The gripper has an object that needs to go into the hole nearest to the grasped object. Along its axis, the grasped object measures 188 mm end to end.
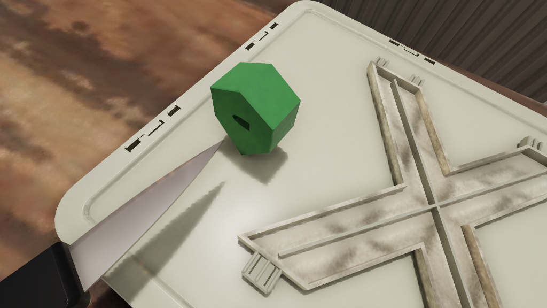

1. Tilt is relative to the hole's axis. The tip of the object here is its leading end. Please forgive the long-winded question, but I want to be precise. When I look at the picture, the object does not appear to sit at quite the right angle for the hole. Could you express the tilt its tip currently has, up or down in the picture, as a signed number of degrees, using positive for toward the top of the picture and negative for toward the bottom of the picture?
-3°
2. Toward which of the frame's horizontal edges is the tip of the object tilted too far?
Toward the bottom edge
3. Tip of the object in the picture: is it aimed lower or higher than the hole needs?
lower
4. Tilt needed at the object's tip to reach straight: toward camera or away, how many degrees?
Toward, 3°
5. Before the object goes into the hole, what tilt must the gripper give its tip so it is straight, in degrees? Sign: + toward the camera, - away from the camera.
+3°
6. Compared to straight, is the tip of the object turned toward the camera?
No
